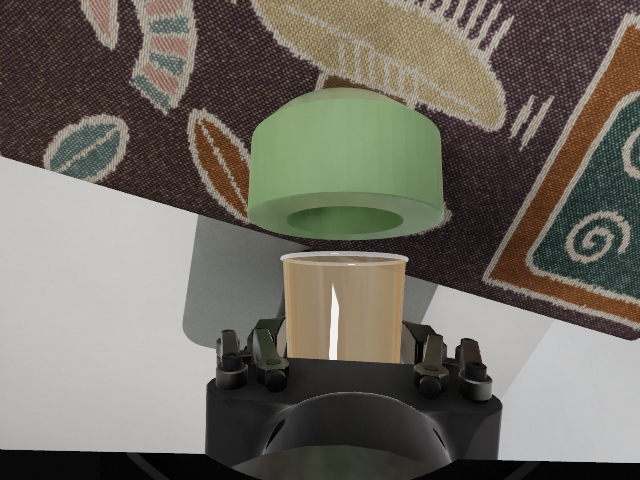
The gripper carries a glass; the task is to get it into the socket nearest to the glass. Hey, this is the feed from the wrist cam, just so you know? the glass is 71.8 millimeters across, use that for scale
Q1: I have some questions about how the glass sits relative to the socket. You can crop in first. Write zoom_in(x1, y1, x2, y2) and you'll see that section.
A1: zoom_in(190, 70, 470, 350)
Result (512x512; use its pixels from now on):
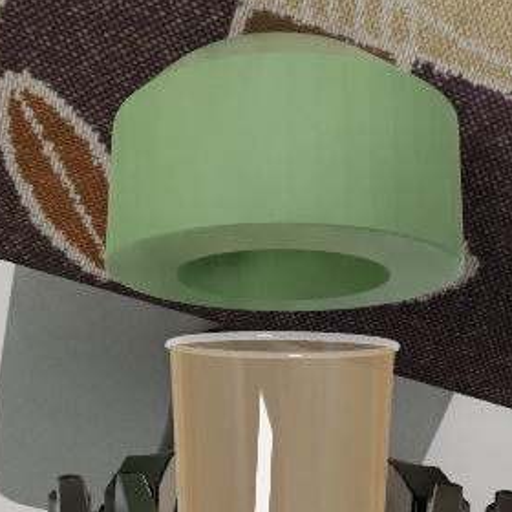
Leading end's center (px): (281, 343)
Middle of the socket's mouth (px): (281, 278)
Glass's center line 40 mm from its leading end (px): (279, 474)
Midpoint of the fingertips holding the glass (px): (277, 459)
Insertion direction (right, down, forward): [0.02, -0.98, 0.19]
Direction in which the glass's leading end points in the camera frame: [0.02, -0.99, 0.14]
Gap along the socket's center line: 26.4 mm
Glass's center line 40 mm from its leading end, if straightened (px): (280, 475)
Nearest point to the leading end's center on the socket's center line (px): (281, 353)
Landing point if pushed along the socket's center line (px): (281, 260)
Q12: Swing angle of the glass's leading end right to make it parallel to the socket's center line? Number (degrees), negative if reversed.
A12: 0
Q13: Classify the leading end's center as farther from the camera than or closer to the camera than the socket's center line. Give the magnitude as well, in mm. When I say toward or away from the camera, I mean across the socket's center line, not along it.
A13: Can't tell exactly from this view: somewhere between 34.0 mm closer and 22.0 mm closer. A closer look or another angle would help.
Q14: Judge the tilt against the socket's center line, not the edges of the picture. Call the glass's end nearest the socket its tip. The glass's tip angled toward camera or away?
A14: toward
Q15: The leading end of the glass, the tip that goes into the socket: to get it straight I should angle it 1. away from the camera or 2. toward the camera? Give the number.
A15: 1
